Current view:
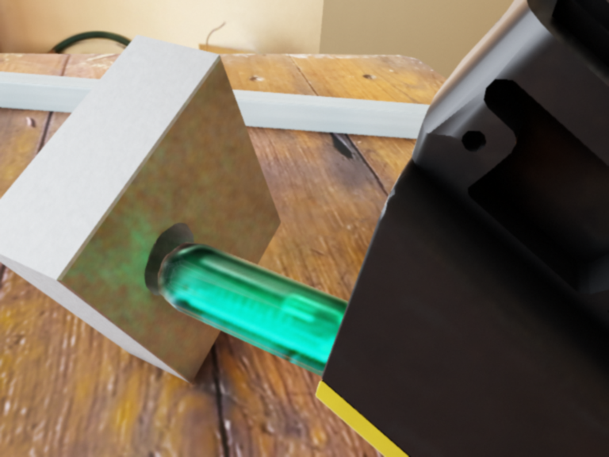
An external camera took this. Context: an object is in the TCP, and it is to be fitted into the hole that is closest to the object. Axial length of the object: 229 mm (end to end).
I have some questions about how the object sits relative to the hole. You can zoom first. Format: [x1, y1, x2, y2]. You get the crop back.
[80, 127, 410, 457]
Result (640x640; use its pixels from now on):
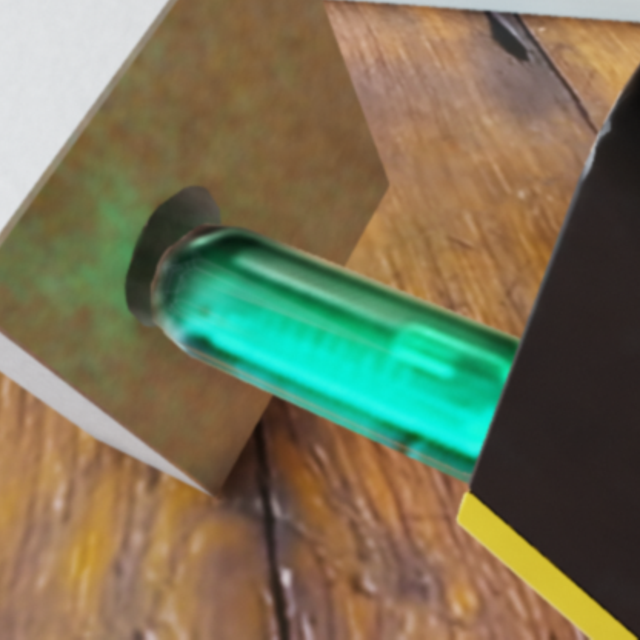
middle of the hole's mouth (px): (175, 256)
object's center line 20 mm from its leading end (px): (296, 325)
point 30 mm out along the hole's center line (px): (356, 330)
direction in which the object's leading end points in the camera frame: [-0.89, -0.33, 0.31]
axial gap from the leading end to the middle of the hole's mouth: 3.9 mm
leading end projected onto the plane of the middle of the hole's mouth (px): (148, 261)

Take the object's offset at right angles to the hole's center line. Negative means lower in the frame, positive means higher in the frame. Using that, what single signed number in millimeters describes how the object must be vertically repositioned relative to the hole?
+2.1 mm

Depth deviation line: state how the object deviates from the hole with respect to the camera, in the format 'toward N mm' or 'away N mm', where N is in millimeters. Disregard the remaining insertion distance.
toward 5.8 mm

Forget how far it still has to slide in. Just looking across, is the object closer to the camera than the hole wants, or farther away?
closer

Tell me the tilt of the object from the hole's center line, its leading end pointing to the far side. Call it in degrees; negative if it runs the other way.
-2
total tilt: 2°
